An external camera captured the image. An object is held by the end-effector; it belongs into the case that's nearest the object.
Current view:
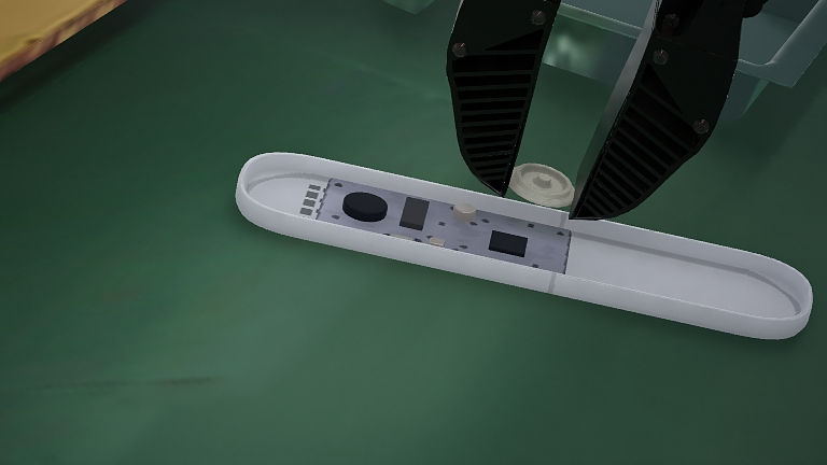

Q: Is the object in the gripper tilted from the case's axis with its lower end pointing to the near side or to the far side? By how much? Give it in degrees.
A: far side, 1 degree
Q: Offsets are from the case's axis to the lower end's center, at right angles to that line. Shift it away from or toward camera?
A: Toward
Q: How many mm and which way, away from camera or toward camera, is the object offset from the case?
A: 2.1 mm away from the camera.
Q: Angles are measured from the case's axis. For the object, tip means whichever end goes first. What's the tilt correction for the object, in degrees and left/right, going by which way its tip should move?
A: 6° right
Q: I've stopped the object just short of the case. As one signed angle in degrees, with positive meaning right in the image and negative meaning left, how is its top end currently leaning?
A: 6°
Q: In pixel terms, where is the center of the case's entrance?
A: (525, 235)
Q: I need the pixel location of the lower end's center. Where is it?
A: (540, 188)
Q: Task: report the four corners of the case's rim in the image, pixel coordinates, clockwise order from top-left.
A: (258, 147), (804, 266), (805, 327), (236, 202)
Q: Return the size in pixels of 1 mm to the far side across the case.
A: 1.8
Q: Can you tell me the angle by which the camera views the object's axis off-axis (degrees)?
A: 63 degrees
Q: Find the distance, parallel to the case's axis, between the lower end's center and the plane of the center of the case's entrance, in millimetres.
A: 13.2 mm
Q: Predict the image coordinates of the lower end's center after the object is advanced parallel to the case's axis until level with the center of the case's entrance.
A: (530, 232)
